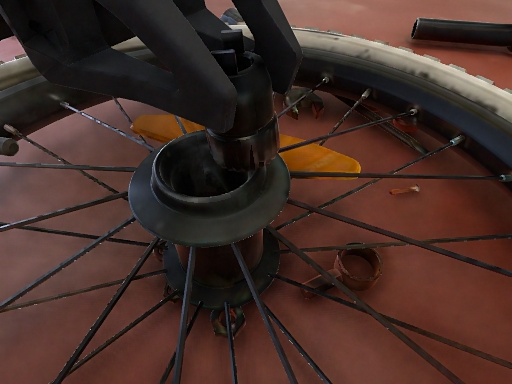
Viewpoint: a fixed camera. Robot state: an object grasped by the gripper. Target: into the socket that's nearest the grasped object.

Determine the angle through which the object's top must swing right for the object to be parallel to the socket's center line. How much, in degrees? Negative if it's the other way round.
+6
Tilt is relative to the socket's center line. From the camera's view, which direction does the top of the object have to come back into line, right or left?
Right
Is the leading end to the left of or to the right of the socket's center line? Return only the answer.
Right
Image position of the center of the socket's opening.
[207, 159]
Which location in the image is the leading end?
[246, 151]
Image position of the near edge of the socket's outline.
[208, 196]
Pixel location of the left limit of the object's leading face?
[213, 157]
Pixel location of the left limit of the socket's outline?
[158, 163]
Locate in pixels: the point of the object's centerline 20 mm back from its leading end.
[237, 99]
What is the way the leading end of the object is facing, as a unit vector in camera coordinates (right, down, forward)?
[0.11, 0.68, 0.72]
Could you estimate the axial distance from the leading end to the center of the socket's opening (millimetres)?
2.9 mm
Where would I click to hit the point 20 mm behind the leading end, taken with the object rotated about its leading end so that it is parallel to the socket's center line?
[244, 99]
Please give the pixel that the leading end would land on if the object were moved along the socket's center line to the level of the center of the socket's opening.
[246, 158]
